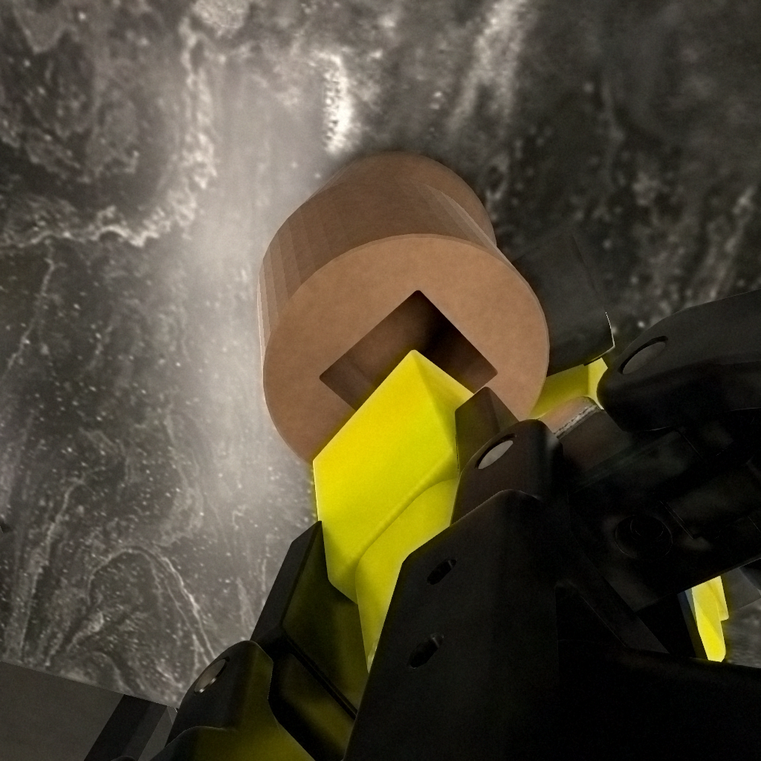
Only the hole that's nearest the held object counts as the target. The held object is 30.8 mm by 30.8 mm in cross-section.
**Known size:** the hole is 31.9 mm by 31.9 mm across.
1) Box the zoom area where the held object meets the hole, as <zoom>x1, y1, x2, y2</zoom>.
<zoom>80, 130, 540, 590</zoom>
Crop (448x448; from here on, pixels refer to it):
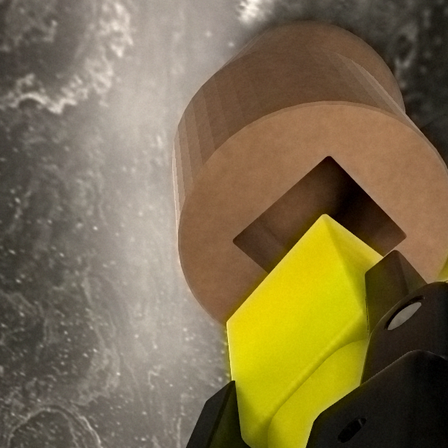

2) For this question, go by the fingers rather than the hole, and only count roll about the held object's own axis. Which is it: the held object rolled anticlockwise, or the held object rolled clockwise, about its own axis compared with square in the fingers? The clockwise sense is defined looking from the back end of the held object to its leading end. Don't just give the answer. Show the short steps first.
Across its leading end, its midline runs from [282, 360] to [380, 254]
Square in the fingers, that would run from [274, 353] to [388, 262]
So it's rolled about 9° anticlockwise
Answer: anticlockwise

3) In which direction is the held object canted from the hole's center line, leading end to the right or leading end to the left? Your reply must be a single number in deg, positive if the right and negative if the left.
1

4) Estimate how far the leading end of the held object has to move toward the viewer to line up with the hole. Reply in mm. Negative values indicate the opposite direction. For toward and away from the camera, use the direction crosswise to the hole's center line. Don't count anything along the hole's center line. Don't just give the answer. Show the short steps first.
Leading end at [330, 308], hole at [321, 238]
Gap along the axis ≈ 35.5 mm
Pushed straight in, it lands at [300, 227]
Its miss has a component of 17.8 px toward the viewer
Scale that way ≈ 3.48 px/mm
Offset = 17.8 / 3.48 = 5.1 mm
Answer: -5.1

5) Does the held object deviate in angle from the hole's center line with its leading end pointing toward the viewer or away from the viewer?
away

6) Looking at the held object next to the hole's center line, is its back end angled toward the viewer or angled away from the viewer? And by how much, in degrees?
5 degrees toward

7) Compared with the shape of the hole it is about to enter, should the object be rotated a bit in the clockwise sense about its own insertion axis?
Yes

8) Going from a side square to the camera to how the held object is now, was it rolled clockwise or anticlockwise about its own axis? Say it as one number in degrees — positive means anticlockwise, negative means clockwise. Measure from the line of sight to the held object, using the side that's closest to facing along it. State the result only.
32

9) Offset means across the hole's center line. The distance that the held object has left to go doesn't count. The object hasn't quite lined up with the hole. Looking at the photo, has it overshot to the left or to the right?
It has overshot to the left.

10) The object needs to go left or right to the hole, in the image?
Right

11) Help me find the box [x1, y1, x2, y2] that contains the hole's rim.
[231, 154, 408, 313]

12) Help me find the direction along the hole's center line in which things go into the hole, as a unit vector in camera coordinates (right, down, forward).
[-0.17, -0.49, 0.86]

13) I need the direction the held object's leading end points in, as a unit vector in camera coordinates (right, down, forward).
[-0.13, -0.42, 0.90]

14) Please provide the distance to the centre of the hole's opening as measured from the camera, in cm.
18.8 cm

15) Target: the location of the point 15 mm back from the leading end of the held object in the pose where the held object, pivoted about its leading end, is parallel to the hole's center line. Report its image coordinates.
[347, 353]

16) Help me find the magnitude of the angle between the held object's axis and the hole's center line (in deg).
5
